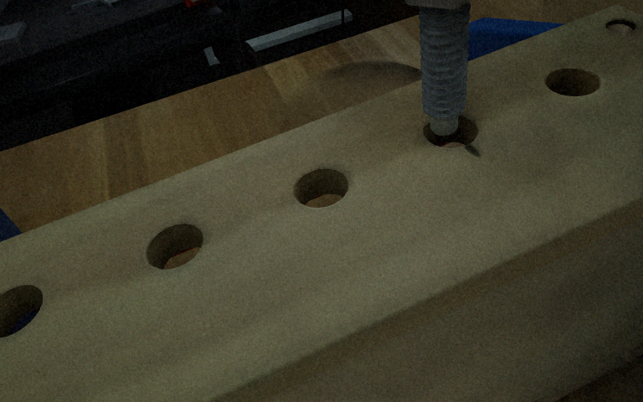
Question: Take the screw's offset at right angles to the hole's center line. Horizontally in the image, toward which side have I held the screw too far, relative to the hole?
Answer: The left.
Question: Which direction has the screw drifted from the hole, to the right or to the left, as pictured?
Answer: It has drifted to the left.
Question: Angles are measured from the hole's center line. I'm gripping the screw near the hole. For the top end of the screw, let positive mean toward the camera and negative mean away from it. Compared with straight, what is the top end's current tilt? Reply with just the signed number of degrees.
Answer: 5
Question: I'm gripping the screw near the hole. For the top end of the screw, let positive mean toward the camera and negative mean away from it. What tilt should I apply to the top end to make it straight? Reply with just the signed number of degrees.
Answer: -5
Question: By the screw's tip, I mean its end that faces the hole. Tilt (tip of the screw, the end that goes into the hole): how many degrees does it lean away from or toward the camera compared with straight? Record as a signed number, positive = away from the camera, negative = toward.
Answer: 5°
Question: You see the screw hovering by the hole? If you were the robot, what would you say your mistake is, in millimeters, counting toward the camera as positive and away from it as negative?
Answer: +1.9 mm
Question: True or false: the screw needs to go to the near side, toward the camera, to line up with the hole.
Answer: False
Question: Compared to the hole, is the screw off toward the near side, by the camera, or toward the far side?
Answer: Toward the near side, 1.9 mm.
